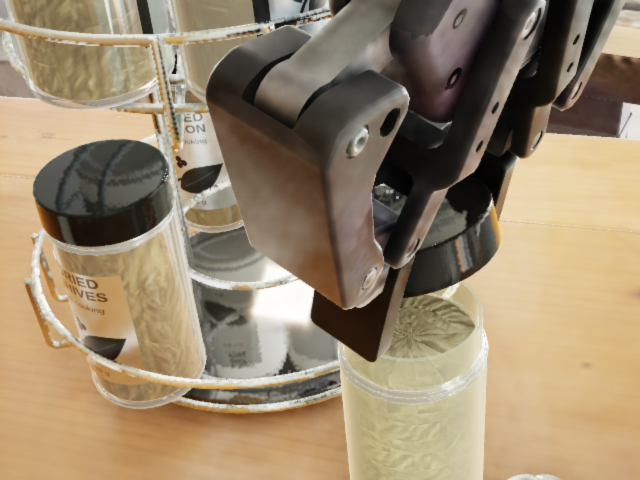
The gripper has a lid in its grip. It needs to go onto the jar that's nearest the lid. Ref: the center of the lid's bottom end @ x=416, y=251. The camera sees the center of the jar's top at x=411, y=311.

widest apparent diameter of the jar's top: 142 px
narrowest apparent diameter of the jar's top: 94 px
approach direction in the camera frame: [0.08, 0.79, 0.60]
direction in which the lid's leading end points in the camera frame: [0.27, 0.85, 0.45]
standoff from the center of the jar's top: 21.9 mm
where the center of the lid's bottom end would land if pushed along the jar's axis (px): x=418, y=313
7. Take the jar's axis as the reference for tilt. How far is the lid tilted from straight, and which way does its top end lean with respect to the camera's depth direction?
9 degrees, top end away from the camera
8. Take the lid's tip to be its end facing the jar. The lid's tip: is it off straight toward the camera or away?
Toward, by 9°.
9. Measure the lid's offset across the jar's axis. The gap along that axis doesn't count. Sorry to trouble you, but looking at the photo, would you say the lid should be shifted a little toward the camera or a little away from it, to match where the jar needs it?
away
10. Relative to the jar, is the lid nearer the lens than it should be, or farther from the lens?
Nearer
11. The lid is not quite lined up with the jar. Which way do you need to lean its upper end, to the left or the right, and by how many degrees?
To the right, 12°
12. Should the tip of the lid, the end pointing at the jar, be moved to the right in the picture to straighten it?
No
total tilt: 15°
